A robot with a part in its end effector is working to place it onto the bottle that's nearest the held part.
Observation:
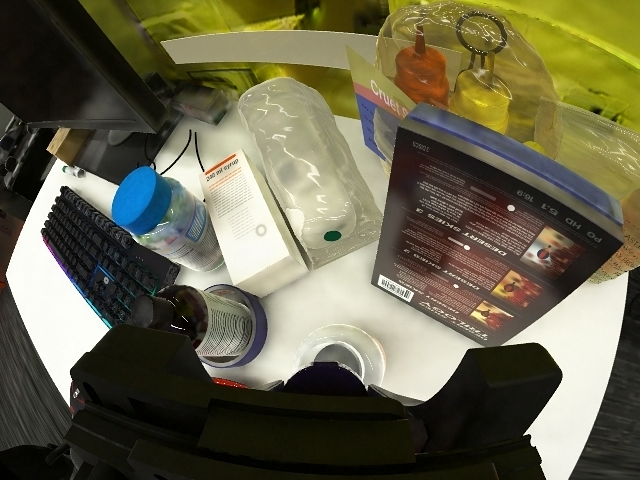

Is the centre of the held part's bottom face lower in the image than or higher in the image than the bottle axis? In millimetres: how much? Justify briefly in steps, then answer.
Leading end at (324, 400), bottle at (329, 372)
Gap along the axis ≈ 13.8 mm
Pushed straight on, it lands at (329, 396)
Its miss has a component of 24.5 px down in the image
Scale that way ≈ 1.6 px/mm
Offset = 24.5 / 1.6 = 15.3 mm
So: lower, 15.3 mm

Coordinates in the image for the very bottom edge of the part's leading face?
(324, 438)

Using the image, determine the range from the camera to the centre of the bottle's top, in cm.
18.4 cm

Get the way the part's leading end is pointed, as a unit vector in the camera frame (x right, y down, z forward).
[0.03, 0.27, 0.96]

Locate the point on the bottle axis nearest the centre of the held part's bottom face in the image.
(324, 374)

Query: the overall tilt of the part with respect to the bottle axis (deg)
13°
